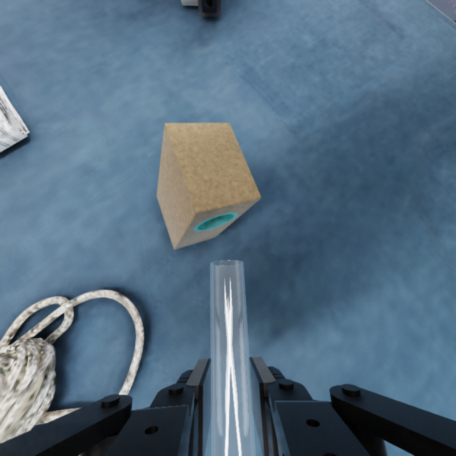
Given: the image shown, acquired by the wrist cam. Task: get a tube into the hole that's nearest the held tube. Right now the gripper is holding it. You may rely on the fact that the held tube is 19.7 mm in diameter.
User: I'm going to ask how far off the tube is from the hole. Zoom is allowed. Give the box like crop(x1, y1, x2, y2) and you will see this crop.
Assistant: crop(120, 200, 370, 450)
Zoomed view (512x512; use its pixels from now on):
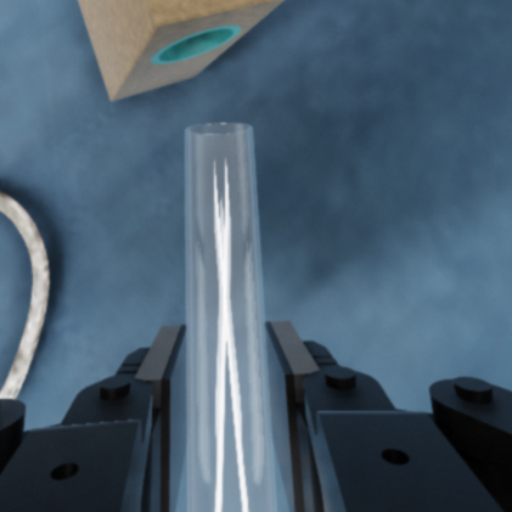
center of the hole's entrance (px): (196, 45)
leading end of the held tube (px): (218, 128)
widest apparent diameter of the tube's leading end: 68 px
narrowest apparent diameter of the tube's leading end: 12 px
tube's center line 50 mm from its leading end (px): (225, 329)
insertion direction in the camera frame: [-0.35, -0.92, 0.17]
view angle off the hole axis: 77°
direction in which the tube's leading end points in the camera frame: [-0.04, -0.94, 0.34]
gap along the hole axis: 22.4 mm
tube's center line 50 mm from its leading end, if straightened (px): (284, 305)
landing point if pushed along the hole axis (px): (192, 57)

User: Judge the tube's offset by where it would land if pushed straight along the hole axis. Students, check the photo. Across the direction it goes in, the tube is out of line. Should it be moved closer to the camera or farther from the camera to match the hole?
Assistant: Closer

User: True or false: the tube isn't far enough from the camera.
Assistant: False

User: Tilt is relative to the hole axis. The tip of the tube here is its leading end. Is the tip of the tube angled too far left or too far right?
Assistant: Too far right

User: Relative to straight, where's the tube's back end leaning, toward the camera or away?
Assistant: It's leaning toward the camera.
